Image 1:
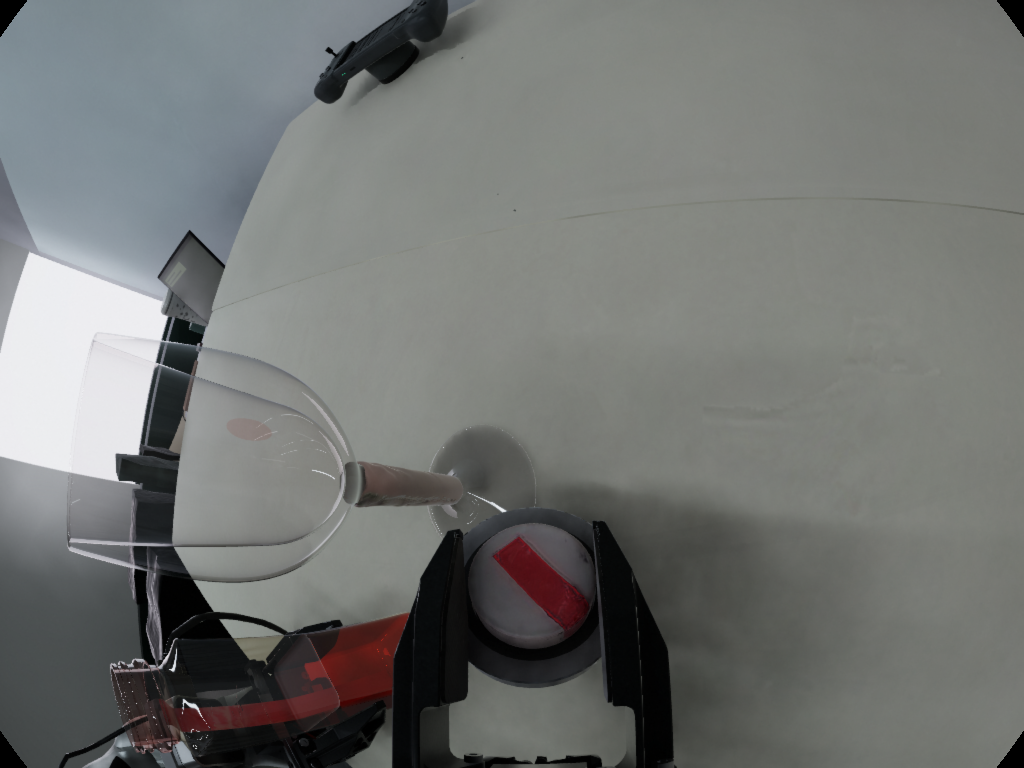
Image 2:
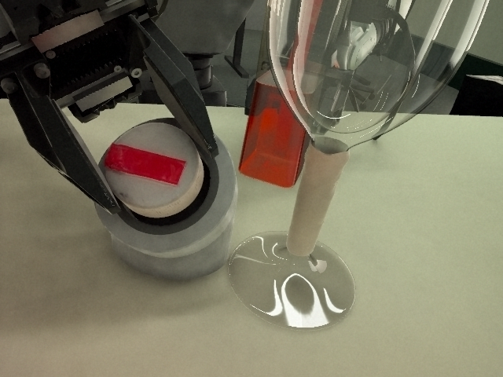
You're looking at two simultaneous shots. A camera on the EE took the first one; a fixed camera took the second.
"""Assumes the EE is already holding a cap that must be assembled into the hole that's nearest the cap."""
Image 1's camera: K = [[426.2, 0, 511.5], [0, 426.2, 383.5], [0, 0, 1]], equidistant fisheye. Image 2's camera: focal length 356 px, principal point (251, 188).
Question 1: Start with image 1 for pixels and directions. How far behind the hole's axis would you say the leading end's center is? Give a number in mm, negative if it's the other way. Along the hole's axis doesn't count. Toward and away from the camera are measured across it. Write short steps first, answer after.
Image 1: leading end at (533, 592), hole at (533, 589)
Image 2: leading end at (160, 175), hole at (164, 180)
Let g be the gap along the axis, d the offset away from image 1's camera, and s the offset to the right in image 1
s ≈ 0.0 mm
In image 1 it looks -1.0 mm out along the axis: 0.31 g + 0.95 d = -1.0
In image 2 it looks 2.8 mm out along the axis: 0.41 g - 0.91 d + 0.03 s = 2.8
Solving: g = 2.6 mm, d = -1.9 mm
Answer: -1.9

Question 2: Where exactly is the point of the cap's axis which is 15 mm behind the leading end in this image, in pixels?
(531, 576)

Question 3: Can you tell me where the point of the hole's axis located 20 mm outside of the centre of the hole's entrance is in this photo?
(531, 569)

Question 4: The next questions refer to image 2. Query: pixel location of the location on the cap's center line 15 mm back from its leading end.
(151, 162)

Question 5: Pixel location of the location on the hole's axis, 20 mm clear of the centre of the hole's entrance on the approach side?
(151, 164)

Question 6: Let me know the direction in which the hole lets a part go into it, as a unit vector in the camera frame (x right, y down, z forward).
[0.02, 0.31, 0.95]

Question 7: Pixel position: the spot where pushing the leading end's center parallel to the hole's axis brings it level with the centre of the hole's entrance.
(161, 177)

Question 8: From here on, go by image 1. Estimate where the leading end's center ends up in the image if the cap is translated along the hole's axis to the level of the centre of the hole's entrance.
(533, 594)
